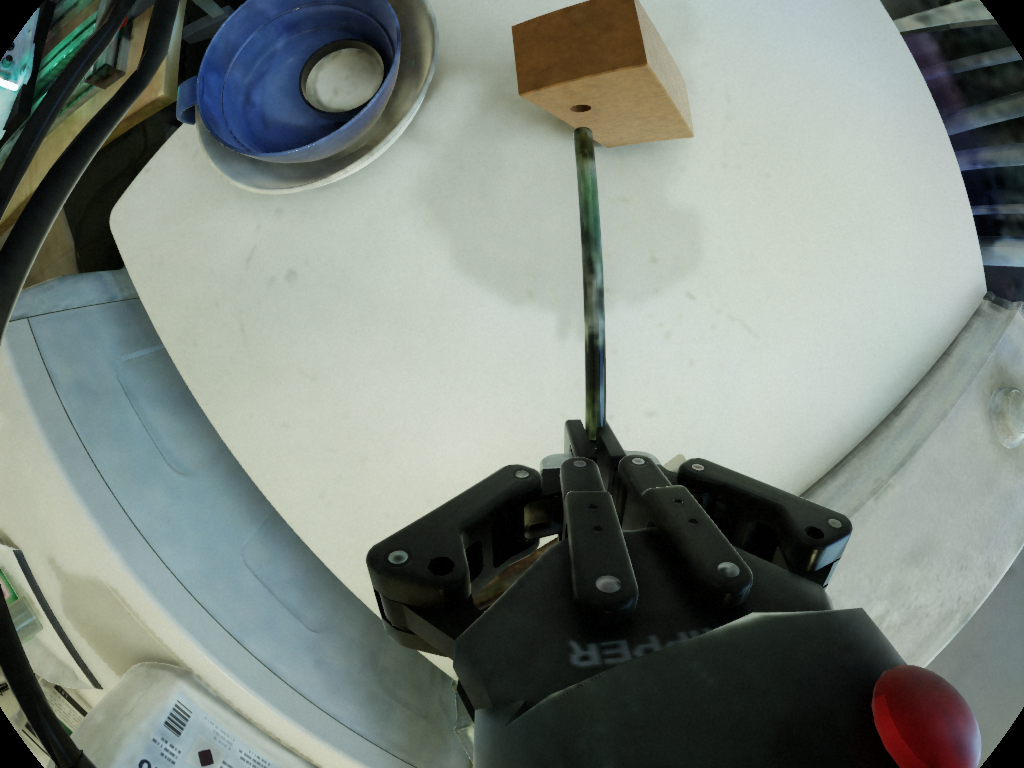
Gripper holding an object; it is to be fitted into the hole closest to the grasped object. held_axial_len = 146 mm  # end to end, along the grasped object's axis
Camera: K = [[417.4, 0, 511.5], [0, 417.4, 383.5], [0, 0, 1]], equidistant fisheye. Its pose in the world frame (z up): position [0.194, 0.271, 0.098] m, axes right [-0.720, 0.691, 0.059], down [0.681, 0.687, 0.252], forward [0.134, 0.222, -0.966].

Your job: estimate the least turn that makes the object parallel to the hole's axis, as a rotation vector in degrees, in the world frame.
[-9, 7, 4]
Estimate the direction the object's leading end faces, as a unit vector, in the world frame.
[-0.67, -0.71, -0.19]
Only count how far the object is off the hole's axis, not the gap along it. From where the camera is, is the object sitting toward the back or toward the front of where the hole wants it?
back
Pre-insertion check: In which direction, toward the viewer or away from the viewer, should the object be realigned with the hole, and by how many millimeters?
Toward the viewer, 2 mm
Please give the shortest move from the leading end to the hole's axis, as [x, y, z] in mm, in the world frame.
[0.1, -0.1, 1.9]
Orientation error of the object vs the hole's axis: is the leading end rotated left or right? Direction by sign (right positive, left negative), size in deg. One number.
+1
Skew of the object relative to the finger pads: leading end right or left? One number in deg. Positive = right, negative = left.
-1
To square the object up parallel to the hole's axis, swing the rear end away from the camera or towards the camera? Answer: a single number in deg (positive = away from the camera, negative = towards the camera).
+12
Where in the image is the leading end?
[582, 130]
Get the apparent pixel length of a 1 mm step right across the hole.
2.3
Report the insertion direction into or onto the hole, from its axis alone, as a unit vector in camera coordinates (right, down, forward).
[-0.08, -0.96, -0.26]
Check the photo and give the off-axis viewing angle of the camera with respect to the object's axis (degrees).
59°
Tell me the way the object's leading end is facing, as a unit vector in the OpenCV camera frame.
[-0.02, -1.00, -0.06]
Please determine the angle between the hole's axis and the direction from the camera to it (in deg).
68°
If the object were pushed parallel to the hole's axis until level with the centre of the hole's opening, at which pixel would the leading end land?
[580, 110]
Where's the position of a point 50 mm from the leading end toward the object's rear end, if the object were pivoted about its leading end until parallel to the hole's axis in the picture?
[593, 240]
